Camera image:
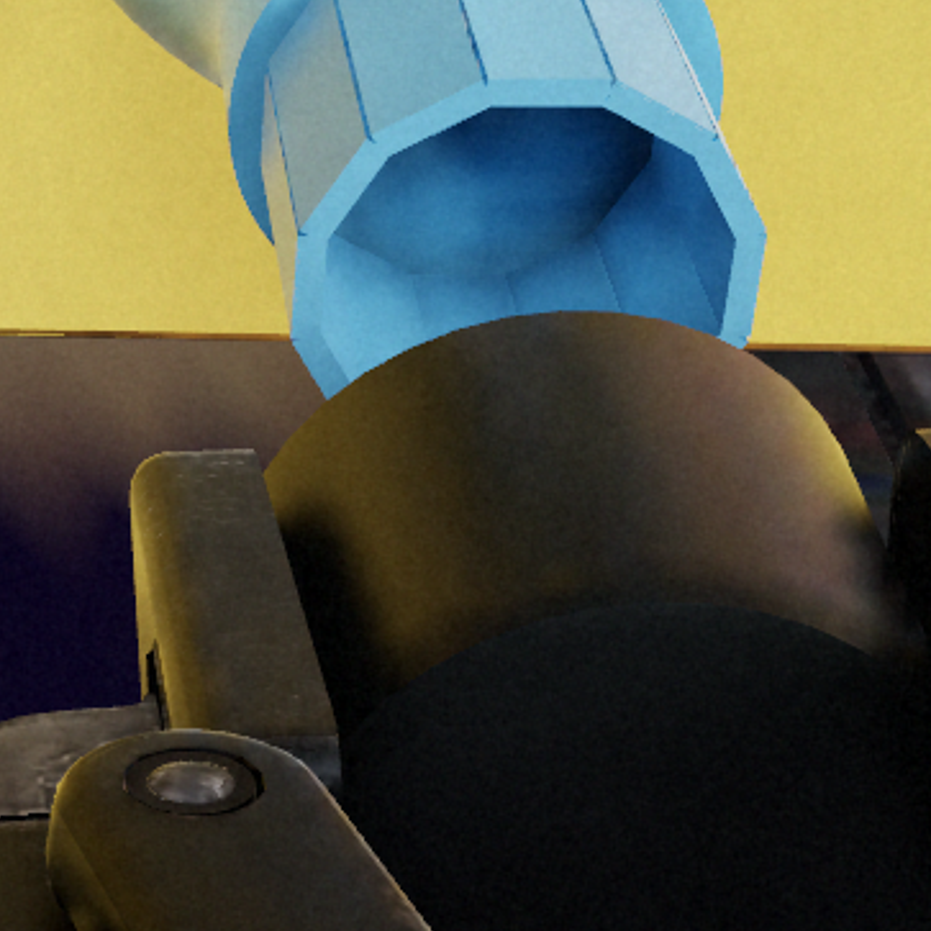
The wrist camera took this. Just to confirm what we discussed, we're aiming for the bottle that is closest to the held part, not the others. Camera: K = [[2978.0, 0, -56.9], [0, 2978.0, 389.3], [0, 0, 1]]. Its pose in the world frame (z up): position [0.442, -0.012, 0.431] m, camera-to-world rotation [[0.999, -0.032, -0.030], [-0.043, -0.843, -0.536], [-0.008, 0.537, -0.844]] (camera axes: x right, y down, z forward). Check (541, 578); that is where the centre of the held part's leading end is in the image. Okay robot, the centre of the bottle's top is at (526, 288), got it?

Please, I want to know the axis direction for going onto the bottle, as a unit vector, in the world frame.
[0.00, 0.00, -1.00]

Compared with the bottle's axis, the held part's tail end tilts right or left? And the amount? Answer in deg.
Right, 1 deg

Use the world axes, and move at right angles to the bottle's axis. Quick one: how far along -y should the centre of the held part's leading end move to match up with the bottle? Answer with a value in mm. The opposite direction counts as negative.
-2.9

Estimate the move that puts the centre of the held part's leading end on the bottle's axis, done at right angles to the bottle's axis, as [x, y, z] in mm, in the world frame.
[3.4, 2.9, 0.0]

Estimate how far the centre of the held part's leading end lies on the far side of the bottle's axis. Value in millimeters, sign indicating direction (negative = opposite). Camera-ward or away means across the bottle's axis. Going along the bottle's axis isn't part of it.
1.8

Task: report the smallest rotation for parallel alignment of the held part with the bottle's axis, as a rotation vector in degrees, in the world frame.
[0, -1, 0]
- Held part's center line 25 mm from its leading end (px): (624, 859)
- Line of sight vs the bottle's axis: 32 deg
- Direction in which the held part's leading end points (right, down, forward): [0.00, -0.53, 0.85]
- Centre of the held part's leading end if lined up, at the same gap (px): (603, 537)
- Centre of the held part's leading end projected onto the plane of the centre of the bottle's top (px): (473, 327)
